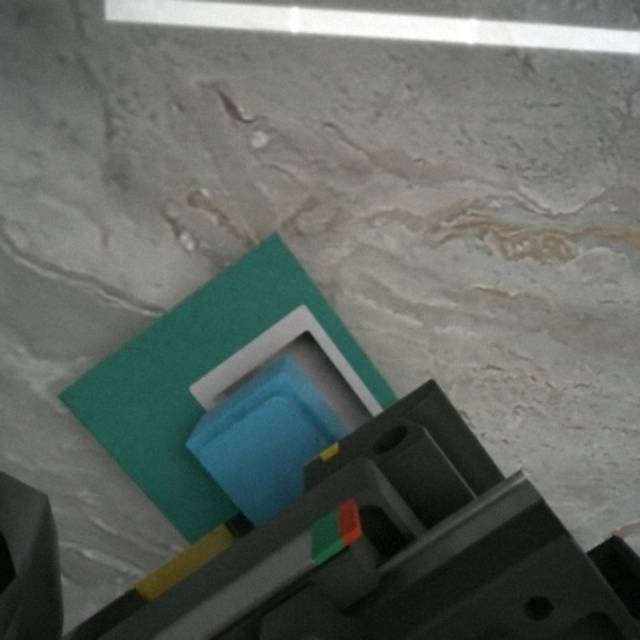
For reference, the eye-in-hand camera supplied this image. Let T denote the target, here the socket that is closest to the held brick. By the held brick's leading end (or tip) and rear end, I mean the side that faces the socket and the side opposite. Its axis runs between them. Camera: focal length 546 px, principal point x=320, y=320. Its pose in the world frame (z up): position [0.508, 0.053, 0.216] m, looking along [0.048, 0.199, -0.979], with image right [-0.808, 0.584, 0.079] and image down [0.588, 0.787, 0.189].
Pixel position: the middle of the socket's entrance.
x=326, y=449

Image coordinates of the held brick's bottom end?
x=311, y=469

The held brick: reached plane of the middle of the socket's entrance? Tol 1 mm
No

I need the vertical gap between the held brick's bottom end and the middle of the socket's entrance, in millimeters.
5.7

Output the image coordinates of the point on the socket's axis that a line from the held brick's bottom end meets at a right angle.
x=328, y=457

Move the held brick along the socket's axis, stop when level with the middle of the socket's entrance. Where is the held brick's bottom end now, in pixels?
x=310, y=460

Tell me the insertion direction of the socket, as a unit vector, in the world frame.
[0.00, 0.00, -1.00]

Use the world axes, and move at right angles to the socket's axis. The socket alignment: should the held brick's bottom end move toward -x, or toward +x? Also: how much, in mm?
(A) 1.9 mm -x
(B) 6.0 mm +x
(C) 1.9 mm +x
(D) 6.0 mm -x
D

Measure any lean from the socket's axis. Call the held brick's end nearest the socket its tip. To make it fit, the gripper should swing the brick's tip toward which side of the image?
Left

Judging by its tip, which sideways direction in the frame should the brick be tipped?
Left

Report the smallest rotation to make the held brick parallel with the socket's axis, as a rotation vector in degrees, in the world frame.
[-3, -3, 0]

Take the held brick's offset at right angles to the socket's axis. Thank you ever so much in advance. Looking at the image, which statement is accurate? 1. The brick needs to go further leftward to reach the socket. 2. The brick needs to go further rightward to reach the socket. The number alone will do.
2

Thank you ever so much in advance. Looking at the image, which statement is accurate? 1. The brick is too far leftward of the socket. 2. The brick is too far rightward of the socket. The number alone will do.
1

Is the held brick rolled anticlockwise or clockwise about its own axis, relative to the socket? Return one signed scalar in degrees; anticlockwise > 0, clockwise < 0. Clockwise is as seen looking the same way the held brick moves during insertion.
1.1

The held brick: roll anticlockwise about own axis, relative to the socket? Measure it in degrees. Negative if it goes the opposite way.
1.1

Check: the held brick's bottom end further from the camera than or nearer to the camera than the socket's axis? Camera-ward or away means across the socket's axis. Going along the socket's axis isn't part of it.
Further

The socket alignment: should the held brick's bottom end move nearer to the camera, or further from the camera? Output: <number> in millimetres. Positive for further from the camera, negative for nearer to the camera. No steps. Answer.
-2.6

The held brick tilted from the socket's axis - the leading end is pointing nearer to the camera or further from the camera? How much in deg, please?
1.2° further
